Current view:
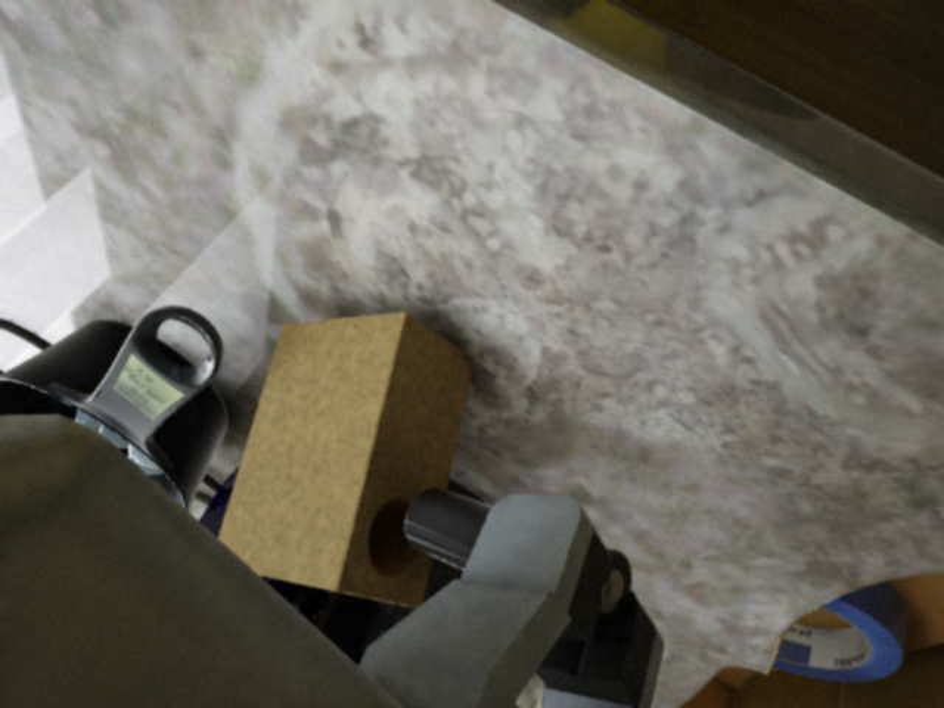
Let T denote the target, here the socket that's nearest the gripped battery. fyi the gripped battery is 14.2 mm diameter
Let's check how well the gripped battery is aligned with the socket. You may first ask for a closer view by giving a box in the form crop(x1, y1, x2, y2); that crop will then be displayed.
crop(290, 440, 510, 660)
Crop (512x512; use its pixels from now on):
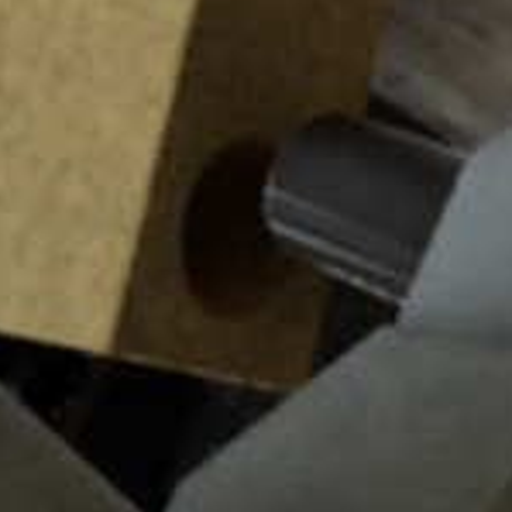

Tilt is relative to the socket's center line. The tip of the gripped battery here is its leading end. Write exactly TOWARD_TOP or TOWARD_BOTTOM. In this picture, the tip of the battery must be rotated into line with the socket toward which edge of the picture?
TOWARD_BOTTOM

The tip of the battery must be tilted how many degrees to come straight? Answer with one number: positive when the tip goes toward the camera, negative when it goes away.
+7°

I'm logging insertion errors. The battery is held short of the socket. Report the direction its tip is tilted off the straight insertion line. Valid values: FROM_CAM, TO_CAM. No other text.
FROM_CAM
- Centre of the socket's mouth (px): [245, 229]
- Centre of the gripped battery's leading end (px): [319, 182]
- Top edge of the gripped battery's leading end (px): [338, 109]
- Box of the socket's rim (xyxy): [180, 137, 304, 322]
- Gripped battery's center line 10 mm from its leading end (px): [390, 210]
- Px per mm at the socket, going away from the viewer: 6.9
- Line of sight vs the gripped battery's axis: 44°
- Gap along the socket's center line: 0.81 cm
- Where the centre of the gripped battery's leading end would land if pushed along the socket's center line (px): [256, 175]
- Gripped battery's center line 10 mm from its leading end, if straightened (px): [402, 192]
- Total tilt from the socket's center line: 12°
